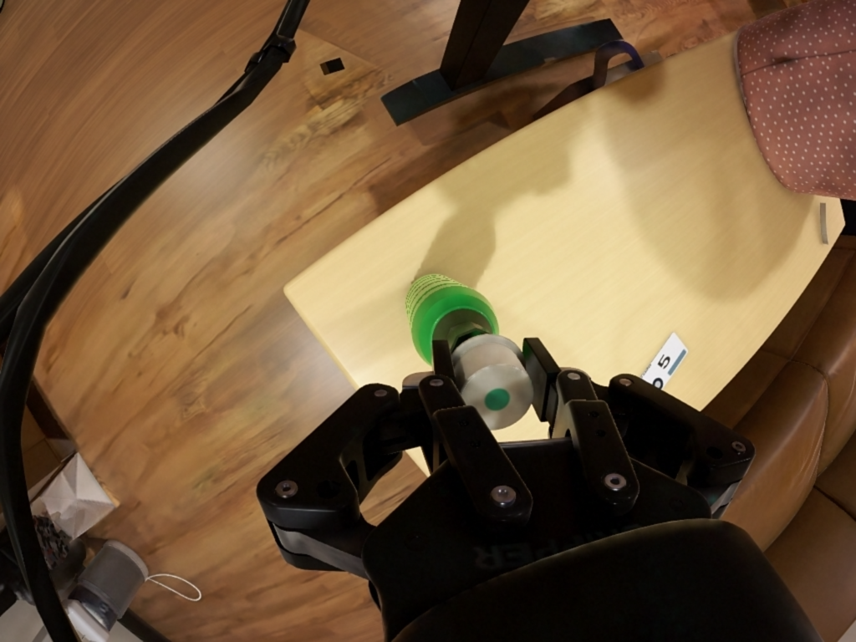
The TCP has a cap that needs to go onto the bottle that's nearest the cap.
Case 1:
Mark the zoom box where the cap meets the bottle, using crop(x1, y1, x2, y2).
crop(400, 270, 570, 440)
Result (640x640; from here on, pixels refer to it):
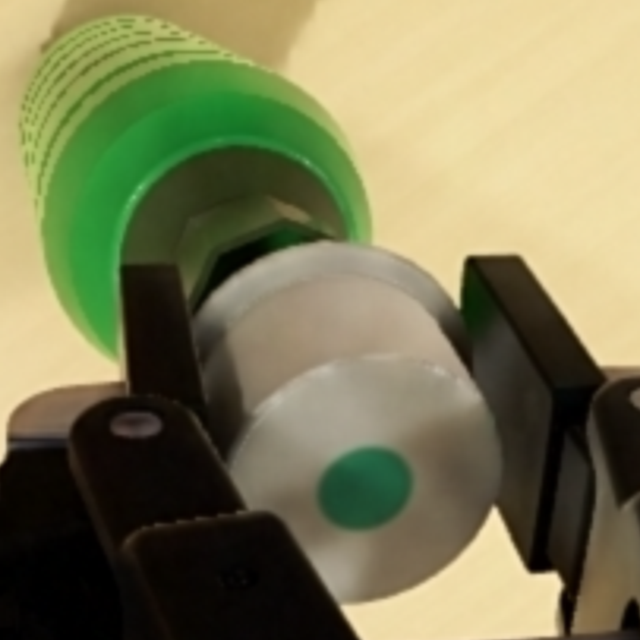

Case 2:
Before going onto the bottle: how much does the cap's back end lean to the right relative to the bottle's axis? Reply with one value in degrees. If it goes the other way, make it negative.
-2

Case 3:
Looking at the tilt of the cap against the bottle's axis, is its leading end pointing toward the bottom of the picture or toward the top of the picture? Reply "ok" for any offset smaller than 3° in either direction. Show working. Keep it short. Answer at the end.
Leading end at (321, 383)
20 mm back along its center line: (359, 472)
If it were straight, that would be at (368, 443)
The difference has a component of 29.2 px toward the bottom of the picture
At about 9.02 px/mm, that's 29.2 / 9.02 = 3.2 mm
Its back end leans asin(3.2 / 20) = 9° that way, so its leading end points toward the top of the picture
Final answer: Up

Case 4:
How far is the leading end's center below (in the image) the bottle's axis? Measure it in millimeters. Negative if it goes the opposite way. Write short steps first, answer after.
Leading end at (321, 383), bottle at (280, 317)
Gap along the axis ≈ 39.6 mm
Pushed straight on, it lands at (253, 297)
Its miss has a component of 21.2 px toward the top of the picture
Scale that way ≈ 6.76 px/mm
Offset = 21.2 / 6.76 = 3.1 mm
Final answer: -3.1

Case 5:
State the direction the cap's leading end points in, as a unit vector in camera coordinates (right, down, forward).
[-0.06, -0.34, 0.94]

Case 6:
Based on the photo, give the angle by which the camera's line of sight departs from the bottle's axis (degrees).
20
